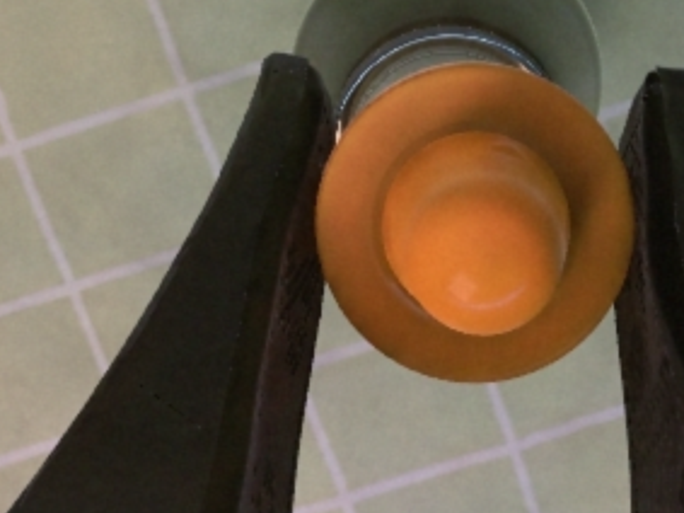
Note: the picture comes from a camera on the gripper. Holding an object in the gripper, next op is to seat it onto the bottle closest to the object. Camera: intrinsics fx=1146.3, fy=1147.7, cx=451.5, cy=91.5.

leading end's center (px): (471, 206)
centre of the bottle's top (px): (449, 149)
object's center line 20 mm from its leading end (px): (476, 226)
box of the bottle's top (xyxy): [351, 52, 546, 243]
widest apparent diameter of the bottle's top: 196 px
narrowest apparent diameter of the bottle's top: 189 px
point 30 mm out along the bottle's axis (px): (451, 212)
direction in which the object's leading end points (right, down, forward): [-0.01, 0.01, 1.00]
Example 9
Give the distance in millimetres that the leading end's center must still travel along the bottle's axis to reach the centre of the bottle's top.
Hard to tell from nearly end-on: roughly 19 to 35 mm. A side view would settle it.
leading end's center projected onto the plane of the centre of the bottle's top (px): (465, 149)
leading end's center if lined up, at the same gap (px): (451, 207)
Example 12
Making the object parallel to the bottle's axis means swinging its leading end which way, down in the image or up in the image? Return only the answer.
up
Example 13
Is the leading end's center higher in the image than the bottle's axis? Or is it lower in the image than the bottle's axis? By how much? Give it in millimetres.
0.1 mm higher
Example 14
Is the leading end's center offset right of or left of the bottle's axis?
right
